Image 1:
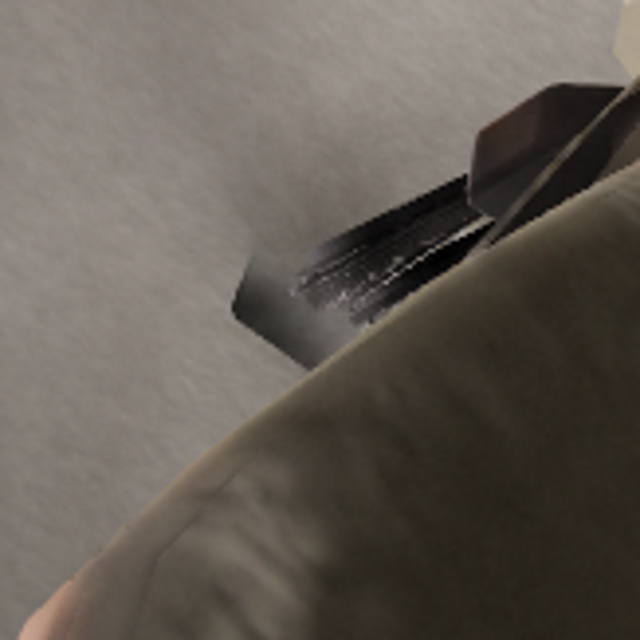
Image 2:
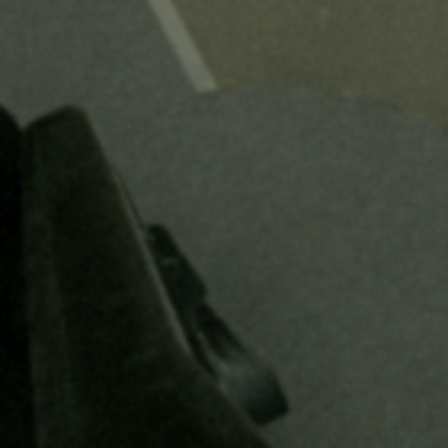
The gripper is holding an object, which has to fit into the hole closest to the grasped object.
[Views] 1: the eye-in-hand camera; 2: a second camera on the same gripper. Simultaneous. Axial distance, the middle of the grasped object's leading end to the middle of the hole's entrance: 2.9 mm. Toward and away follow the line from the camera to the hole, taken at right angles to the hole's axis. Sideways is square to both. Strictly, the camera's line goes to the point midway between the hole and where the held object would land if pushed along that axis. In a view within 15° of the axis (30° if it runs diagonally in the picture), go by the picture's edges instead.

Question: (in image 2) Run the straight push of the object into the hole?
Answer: Not yet. Turn the object 10 degrees clockwise, as seen from its tail end. Then slide it straight in.
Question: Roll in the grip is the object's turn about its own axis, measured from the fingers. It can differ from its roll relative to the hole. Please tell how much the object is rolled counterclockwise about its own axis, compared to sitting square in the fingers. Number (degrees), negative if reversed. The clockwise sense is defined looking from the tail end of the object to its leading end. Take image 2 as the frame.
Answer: 17
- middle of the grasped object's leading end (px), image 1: (390, 333)
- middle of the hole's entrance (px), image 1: (348, 354)
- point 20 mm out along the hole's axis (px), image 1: (628, 187)
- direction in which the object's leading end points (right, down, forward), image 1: [-0.61, 0.41, 0.67]
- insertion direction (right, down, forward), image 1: [-0.62, 0.42, 0.67]
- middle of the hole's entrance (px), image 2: (201, 426)
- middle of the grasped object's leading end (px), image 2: (191, 407)
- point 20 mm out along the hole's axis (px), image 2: (103, 303)
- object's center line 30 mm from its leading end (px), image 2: (34, 211)
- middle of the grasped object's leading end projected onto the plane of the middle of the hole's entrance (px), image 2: (204, 423)
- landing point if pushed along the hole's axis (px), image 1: (353, 355)
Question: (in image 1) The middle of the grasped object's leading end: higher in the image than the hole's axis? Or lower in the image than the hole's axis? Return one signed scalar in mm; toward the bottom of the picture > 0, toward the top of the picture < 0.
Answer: 0.2
